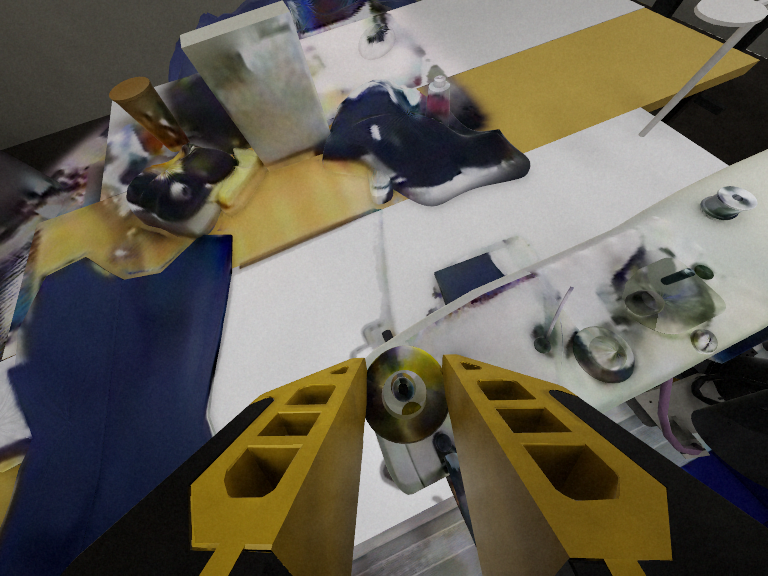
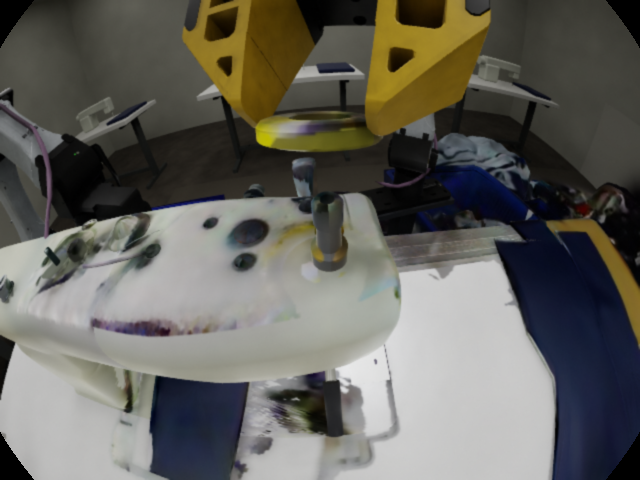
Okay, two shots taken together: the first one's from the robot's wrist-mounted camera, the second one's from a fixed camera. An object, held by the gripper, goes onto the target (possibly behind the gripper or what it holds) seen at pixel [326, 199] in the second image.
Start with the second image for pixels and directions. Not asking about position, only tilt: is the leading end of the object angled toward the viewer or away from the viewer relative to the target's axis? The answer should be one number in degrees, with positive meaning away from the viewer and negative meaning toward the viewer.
-10
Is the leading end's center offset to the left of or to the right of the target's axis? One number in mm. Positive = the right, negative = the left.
-0.3
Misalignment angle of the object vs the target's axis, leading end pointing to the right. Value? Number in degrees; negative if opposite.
-4
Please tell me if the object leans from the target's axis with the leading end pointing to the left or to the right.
left
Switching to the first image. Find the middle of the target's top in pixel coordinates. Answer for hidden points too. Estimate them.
(403, 389)
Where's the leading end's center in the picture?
(403, 390)
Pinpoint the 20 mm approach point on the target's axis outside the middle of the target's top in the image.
(403, 390)
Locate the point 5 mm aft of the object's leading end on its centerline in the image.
(403, 393)
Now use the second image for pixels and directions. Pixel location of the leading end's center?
(321, 135)
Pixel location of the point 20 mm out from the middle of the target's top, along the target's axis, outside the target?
(323, 145)
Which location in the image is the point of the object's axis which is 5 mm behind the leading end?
(321, 118)
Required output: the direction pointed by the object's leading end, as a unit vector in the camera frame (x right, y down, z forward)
[-0.01, 0.81, 0.59]
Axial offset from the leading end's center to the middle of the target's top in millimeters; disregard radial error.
23.5 mm
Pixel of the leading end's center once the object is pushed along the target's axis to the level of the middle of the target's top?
(325, 199)
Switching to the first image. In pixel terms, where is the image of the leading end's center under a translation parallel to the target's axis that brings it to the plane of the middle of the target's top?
(403, 388)
